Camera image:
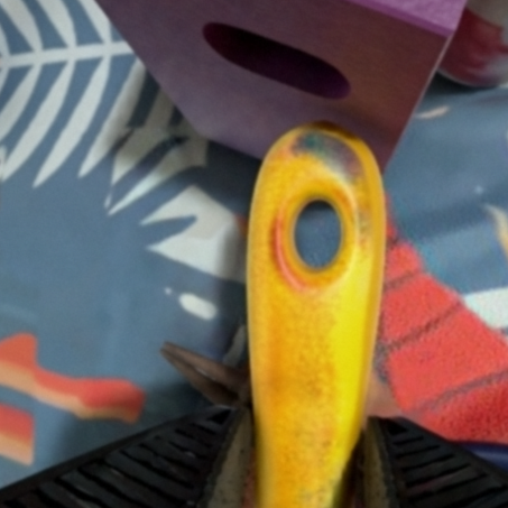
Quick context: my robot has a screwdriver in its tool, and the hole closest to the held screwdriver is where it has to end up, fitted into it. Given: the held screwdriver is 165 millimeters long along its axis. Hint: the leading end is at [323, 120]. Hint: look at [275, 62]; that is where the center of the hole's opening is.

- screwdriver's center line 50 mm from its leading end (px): [305, 463]
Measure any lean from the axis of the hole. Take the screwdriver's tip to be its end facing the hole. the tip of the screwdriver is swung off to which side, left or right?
left
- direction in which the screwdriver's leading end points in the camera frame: [0.05, -0.99, 0.12]
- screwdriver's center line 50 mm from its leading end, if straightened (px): [194, 447]
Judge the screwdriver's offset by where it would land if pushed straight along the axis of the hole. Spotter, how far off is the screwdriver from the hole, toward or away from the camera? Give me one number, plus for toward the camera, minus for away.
-10 mm
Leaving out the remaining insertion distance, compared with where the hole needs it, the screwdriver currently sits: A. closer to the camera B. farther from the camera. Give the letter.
B
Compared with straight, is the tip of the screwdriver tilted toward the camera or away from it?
The tip is tilted 2° toward the camera.
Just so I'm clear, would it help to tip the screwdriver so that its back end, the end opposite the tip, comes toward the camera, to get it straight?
Yes
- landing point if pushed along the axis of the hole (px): [328, 107]
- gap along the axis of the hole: 2 mm
